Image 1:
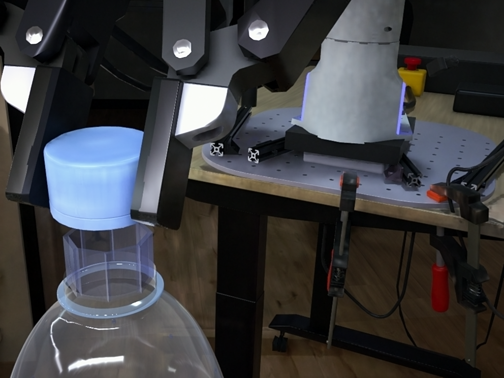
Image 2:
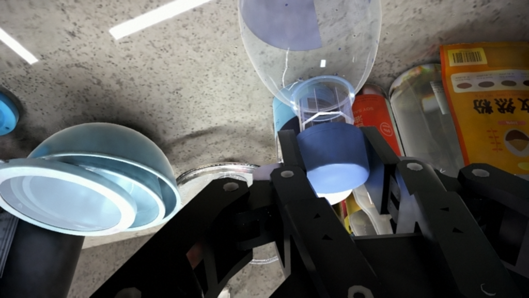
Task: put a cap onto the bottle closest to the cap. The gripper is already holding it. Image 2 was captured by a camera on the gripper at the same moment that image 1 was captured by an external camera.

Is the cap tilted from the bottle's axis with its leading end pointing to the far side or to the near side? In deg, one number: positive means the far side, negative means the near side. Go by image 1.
5
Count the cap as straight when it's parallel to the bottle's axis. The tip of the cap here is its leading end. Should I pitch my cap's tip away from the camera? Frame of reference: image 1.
No.
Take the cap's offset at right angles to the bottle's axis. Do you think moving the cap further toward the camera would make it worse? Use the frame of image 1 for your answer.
No
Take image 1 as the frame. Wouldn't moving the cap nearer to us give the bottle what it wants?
Yes
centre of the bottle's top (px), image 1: (108, 234)
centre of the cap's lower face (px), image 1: (106, 204)
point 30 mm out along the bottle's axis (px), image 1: (102, 132)
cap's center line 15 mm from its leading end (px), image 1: (102, 155)
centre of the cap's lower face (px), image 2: (327, 141)
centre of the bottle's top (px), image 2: (327, 128)
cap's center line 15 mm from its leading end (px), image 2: (332, 172)
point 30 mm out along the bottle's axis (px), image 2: (336, 187)
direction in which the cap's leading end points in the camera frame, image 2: [-0.05, -0.86, 0.51]
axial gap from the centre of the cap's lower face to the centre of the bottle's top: 8.3 mm
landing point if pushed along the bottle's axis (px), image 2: (325, 126)
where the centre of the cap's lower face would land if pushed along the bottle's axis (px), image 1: (108, 231)
